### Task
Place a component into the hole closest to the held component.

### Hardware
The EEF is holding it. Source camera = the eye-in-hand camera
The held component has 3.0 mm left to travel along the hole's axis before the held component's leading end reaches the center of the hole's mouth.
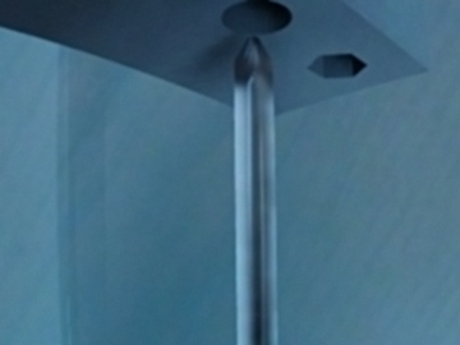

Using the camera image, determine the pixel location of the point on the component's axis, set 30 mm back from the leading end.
(256, 256)
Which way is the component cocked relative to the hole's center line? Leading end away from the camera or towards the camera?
towards
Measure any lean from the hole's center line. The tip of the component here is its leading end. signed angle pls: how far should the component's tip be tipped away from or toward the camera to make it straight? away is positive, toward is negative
+5°
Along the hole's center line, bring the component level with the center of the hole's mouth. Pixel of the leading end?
(252, 18)
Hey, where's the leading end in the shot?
(253, 37)
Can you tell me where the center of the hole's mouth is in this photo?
(256, 18)
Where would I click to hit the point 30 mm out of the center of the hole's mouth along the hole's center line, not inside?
(264, 228)
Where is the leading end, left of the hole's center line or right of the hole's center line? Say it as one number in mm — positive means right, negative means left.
-0.6
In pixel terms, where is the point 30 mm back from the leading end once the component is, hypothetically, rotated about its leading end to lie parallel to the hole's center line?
(260, 252)
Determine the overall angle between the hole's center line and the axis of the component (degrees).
5°
